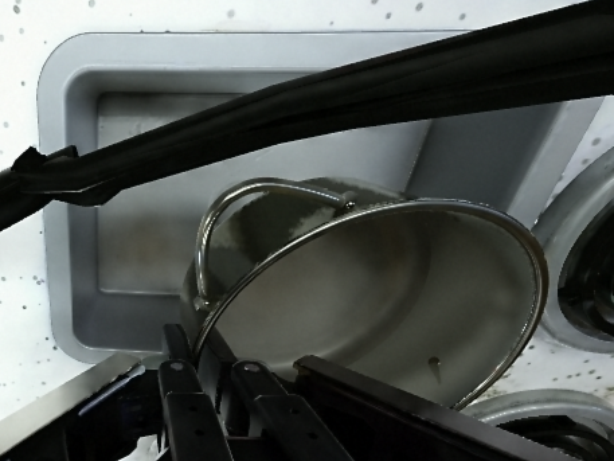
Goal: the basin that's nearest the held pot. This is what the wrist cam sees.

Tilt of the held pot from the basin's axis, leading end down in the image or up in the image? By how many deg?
Up, 4.3°
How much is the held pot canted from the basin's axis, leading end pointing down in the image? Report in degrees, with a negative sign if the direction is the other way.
-4.3
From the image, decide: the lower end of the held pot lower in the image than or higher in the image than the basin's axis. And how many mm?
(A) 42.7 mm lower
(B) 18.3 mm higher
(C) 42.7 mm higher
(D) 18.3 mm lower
D
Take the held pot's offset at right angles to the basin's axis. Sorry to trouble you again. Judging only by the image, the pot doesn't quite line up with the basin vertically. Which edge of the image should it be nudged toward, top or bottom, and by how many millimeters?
Top, 18.3 mm
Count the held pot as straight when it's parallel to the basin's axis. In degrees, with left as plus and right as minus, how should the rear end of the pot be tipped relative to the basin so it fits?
+6.3°
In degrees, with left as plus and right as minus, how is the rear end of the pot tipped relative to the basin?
-6.3°
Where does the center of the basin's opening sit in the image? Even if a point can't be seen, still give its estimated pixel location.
(270, 240)
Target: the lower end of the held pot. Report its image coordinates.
(287, 285)
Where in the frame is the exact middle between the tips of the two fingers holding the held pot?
(188, 343)
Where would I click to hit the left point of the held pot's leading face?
(189, 287)
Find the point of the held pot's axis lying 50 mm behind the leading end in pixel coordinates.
(338, 344)
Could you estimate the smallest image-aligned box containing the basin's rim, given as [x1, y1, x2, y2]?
[61, 68, 587, 368]
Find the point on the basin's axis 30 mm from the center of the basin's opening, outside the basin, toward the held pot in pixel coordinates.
(289, 260)
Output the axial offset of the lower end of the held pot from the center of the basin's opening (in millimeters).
19.4 mm
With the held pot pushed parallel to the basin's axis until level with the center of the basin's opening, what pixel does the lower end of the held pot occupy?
(275, 271)
